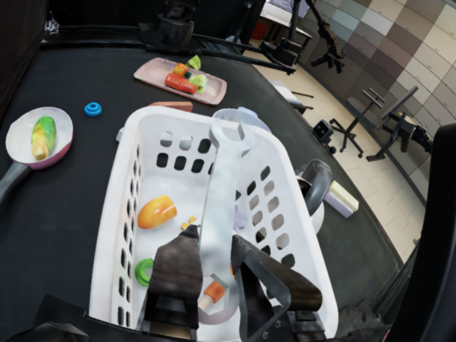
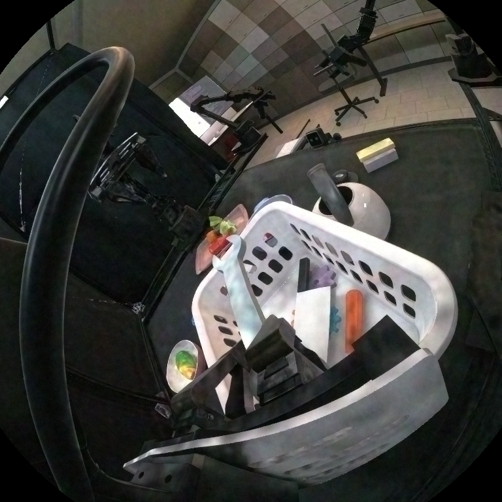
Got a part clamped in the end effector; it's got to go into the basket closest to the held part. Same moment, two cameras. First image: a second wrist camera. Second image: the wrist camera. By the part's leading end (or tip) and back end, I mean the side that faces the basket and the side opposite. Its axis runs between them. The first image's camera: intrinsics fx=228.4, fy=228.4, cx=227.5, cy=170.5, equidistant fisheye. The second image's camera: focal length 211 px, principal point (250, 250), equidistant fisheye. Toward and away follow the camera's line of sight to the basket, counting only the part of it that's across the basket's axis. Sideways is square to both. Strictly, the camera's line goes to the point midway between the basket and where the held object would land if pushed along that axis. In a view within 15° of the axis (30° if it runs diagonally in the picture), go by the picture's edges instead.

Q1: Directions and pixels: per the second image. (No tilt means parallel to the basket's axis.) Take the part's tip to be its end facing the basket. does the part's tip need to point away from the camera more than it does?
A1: no

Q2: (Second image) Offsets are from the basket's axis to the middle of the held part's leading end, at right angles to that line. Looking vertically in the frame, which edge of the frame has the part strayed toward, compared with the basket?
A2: The bottom edge

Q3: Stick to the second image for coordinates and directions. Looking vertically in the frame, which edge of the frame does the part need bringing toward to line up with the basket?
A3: The top edge

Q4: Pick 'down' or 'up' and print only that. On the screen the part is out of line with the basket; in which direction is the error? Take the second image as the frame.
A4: down
